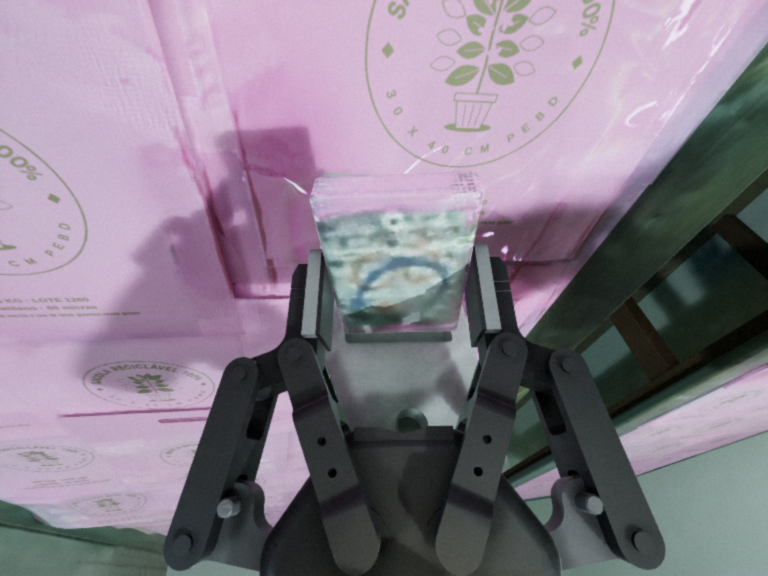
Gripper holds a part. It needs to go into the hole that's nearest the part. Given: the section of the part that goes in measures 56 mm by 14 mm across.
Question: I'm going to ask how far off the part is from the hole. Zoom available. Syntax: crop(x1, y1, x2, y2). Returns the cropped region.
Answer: crop(240, 100, 500, 360)
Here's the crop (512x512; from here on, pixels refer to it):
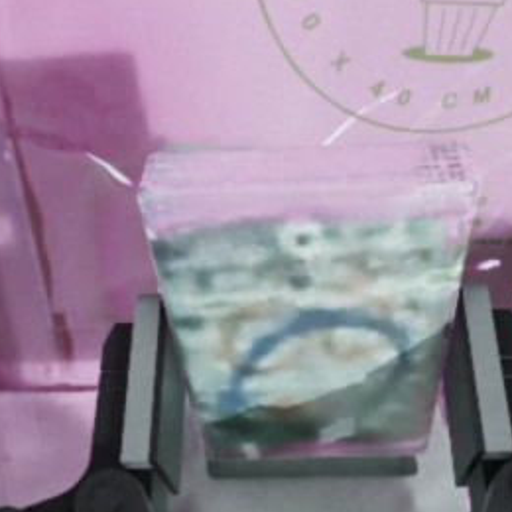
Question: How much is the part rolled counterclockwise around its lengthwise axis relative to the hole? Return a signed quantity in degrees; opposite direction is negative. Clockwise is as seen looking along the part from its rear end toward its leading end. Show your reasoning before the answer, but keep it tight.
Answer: Across its leading end, its midline runs from [207, 441] to [423, 435]
Matched to the hole, that would run from [206, 450] to [422, 427]
So it's rolled about 5° clockwise
So: -5
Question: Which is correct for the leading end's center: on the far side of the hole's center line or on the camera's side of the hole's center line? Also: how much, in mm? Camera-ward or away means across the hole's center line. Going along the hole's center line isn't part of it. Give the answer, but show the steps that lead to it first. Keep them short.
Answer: Leading end at [314, 438], hole at [312, 453]
Gap along the axis ≈ 9.2 mm
Pushed straight in, it lands at [309, 458]
Its miss has a component of 5.4 px towards the camera
Scale that way ≈ 3.13 px/mm
Offset = 5.4 / 3.13 = 1.7 mm
So: 1.7 mm to the camera's side
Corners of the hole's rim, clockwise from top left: [205, 431], [409, 430], [420, 475], [206, 479]
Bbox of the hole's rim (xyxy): [205, 430, 420, 479]
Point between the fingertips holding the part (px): [310, 318]
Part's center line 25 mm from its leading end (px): [312, 376]
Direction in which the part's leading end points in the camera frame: [0.05, 0.64, 0.77]
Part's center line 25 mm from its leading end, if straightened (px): [332, 377]
